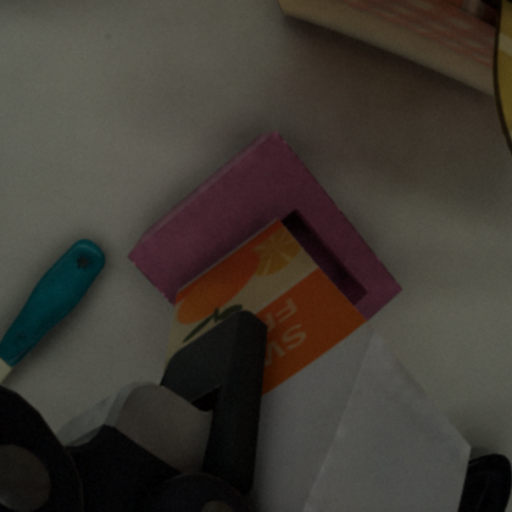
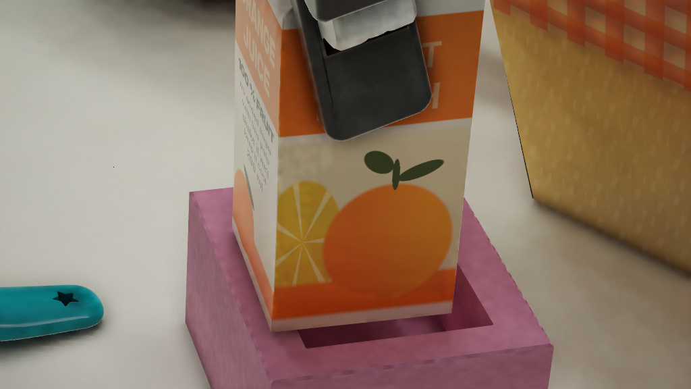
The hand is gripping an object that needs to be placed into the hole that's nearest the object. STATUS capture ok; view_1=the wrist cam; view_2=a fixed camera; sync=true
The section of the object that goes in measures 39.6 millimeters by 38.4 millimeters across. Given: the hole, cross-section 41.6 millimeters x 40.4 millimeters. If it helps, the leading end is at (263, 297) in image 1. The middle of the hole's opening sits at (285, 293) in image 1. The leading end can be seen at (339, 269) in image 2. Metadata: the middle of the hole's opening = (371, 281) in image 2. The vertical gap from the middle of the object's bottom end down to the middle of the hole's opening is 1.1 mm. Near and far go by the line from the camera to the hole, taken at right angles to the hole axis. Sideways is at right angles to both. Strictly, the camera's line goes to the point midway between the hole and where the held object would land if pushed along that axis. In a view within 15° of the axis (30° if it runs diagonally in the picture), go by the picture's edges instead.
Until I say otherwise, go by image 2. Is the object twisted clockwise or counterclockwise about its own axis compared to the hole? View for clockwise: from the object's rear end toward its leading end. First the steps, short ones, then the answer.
Across its leading end, its midline runs from (250, 278) to (426, 259)
Matched to the hole, that would run from (251, 280) to (425, 257)
So it's rolled about 2° clockwise
Answer: clockwise
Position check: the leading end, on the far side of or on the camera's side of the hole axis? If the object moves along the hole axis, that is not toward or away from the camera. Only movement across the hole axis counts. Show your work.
Image 2: leading end at (339, 269), hole at (371, 281)
Image 1: leading end at (263, 297), hole at (285, 293)
Let g be the gap along the axis, d the offset away from image 2's camera, and s the offset to the right in image 2
s ≈ -7.1 mm
In image 2 it looks 2.0 mm out along the axis: 0.81 g + 0.58 d + 0.01 s = 2.0
In image 1 it looks -2.1 mm out along the axis: 0.4 g - 0.91 d + 0.1 s = -2.1
Solving: g = 1.1 mm, d = 2.0 mm
Answer: far side
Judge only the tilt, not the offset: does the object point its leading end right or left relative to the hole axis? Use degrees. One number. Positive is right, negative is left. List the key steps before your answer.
Leading end at (339, 269)
30 mm back along its center line: (348, 153)
If it were straight, that would be at (348, 151)
The difference has a component of 0.1 px left
At about 4.81 px/mm, that's 0.1 / 4.81 = 0.0 mm
Its rear end leans asin(0.0 / 30) = 0° that way
Answer: 0
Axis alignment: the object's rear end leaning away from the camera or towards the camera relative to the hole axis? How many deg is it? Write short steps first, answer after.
If it were straight, the object would be seen about 55° from end-on
It's seen about 53° from end-on
Its rear end leans 55 - 53 = 2° towards the camera, so its leading end points away from the camera
Answer: 2° towards
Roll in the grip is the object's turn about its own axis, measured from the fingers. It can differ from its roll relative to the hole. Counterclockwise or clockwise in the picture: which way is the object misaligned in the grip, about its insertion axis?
clockwise
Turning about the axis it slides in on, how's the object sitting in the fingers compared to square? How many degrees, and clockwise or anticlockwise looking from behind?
6 degrees clockwise
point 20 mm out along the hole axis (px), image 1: (298, 317)
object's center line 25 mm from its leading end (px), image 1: (277, 332)
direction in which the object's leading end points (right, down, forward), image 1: [-0.14, -0.07, 0.99]
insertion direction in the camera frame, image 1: [-0.13, -0.04, 0.99]
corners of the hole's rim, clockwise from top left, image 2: (254, 239), (433, 218), (493, 325), (304, 349)
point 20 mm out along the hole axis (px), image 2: (378, 204)
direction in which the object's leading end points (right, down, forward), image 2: [-0.06, 0.82, 0.57]
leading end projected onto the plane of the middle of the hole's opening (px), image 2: (339, 273)
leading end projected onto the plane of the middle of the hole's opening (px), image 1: (262, 295)
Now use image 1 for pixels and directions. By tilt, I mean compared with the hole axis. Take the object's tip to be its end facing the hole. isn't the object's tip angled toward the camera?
yes
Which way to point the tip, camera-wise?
Away from the camera.
